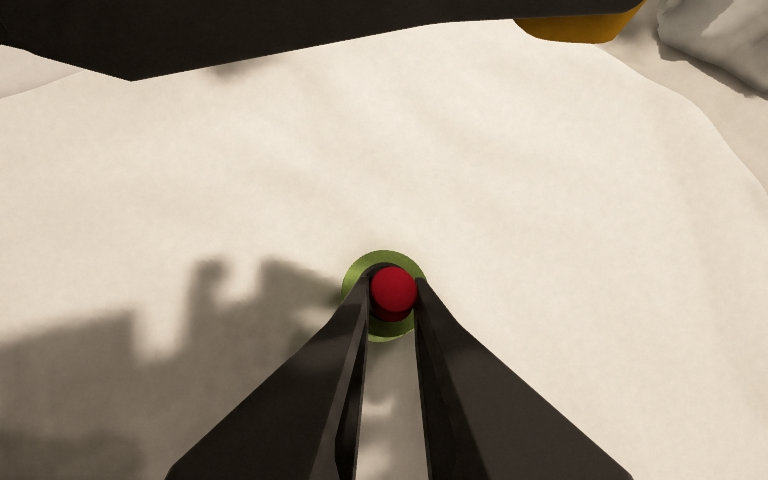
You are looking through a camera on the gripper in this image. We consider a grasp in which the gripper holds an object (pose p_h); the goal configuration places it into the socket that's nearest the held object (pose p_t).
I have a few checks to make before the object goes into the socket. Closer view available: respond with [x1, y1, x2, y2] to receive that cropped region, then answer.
[320, 240, 450, 370]
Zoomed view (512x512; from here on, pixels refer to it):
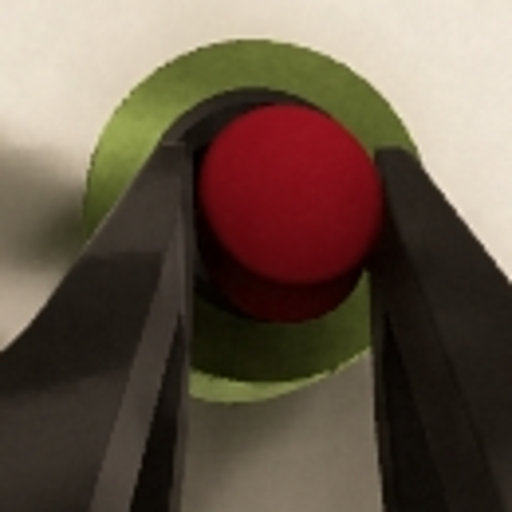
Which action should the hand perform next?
Swing the object's tail end 2° right and 4° up in the image, pivoting on its leading end. Shift the object 0.15 cm left and 0.35 cm up in the image. Then slide it straight in.
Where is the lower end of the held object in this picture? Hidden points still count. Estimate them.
(281, 230)
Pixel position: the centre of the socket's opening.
(261, 202)
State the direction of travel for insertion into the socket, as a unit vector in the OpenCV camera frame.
[-0.12, 0.37, 0.92]
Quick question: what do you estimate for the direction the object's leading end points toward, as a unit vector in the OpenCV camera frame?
[-0.08, 0.30, 0.95]
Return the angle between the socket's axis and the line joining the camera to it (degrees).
14°
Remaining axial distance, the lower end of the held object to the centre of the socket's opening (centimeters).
Hard to tell when looking along the axis: roughly 0.00 to 0.70 cm. A side view would settle it.
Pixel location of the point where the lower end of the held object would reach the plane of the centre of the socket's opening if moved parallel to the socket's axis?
(276, 237)
